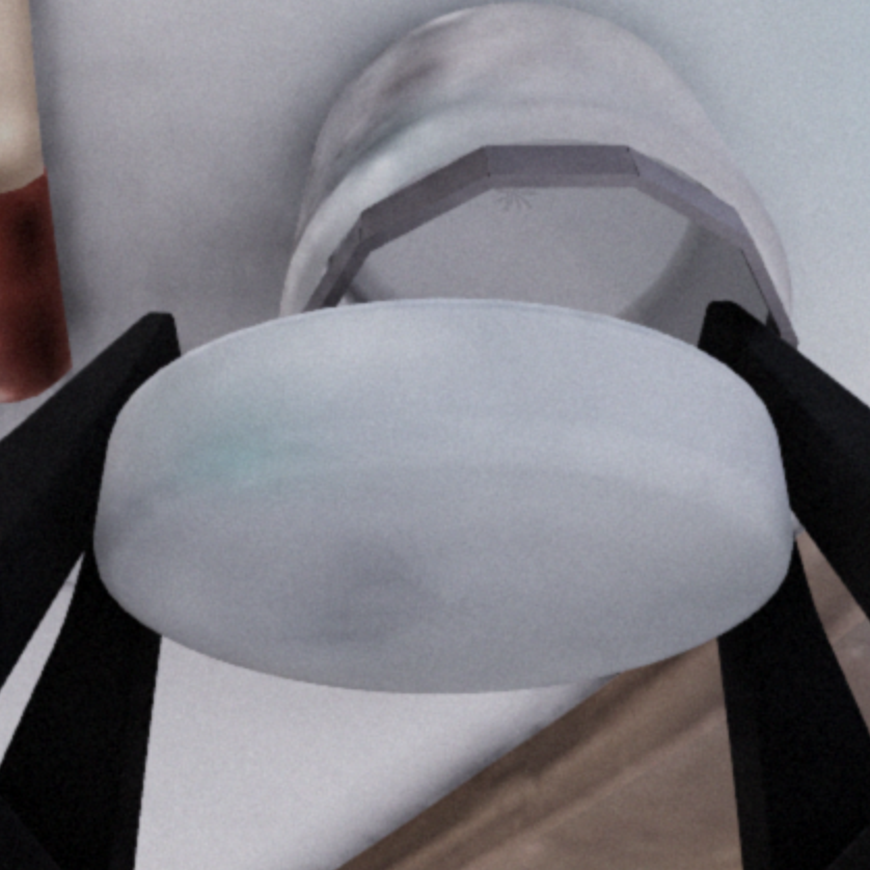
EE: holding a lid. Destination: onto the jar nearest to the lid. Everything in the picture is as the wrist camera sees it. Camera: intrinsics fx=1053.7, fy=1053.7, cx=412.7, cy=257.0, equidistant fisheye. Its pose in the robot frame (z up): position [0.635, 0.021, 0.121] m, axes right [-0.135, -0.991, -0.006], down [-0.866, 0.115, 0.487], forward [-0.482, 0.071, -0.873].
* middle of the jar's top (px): [549, 403]
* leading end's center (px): [443, 497]
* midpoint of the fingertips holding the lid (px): [437, 351]
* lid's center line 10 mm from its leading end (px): [443, 599]
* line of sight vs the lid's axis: 64°
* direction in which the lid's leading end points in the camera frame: [0.01, -0.78, 0.63]
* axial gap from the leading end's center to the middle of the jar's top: 1.68 cm
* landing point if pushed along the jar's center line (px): [440, 388]
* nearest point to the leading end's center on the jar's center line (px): [567, 511]
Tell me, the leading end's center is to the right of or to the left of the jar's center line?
left
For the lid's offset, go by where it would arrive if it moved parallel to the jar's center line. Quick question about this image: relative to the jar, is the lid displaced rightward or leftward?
It's displaced leftward.
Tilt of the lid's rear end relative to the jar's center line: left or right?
left
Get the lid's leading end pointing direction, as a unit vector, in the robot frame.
[0.37, -0.05, -0.93]
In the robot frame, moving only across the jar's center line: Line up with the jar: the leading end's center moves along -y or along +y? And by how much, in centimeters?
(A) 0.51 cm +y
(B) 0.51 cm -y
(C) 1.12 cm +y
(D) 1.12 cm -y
D
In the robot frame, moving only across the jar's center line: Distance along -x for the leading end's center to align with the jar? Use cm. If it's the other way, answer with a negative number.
+0.35
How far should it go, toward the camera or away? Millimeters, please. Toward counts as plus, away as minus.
-3.3 mm
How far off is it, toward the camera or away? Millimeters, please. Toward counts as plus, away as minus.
+3.3 mm
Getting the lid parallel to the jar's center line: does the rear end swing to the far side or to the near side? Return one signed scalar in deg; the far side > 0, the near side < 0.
-22
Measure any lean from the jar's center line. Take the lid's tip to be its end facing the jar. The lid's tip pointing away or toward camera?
toward
